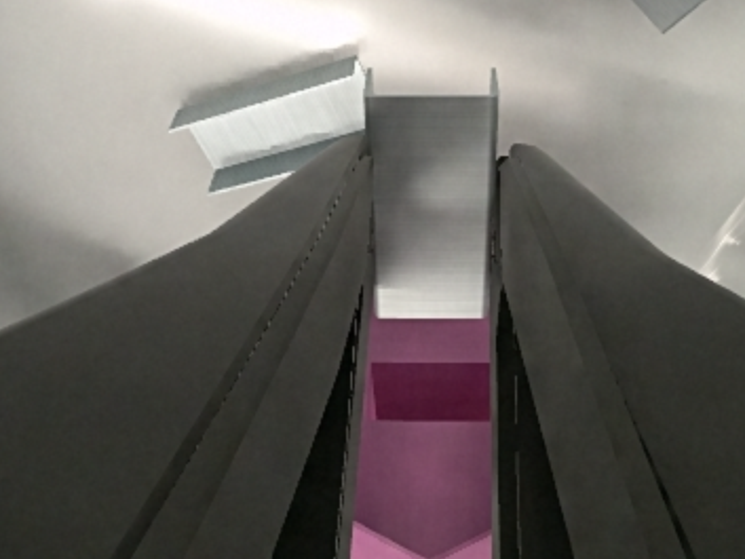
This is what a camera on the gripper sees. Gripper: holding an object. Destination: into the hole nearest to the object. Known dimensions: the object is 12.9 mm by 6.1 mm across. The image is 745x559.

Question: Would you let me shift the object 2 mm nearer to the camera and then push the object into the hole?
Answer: No. Swing the object's rear end 5° nearer to the camera, pivoting on its leading end. Then make that move, and slide it straight in.

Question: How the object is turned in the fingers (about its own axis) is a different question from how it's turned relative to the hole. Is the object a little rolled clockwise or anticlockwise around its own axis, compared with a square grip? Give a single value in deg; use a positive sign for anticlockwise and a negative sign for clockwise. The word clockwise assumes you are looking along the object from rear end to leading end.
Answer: 1

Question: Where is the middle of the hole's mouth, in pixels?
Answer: (432, 391)

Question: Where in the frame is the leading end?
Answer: (431, 300)

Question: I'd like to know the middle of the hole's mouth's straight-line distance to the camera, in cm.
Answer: 10.6 cm

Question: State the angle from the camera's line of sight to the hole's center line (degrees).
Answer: 36°

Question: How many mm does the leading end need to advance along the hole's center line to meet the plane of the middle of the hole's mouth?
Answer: 15 mm

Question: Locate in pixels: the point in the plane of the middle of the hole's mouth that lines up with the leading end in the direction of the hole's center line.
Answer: (432, 378)

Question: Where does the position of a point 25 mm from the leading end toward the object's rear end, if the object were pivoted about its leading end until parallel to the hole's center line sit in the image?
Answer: (429, 127)
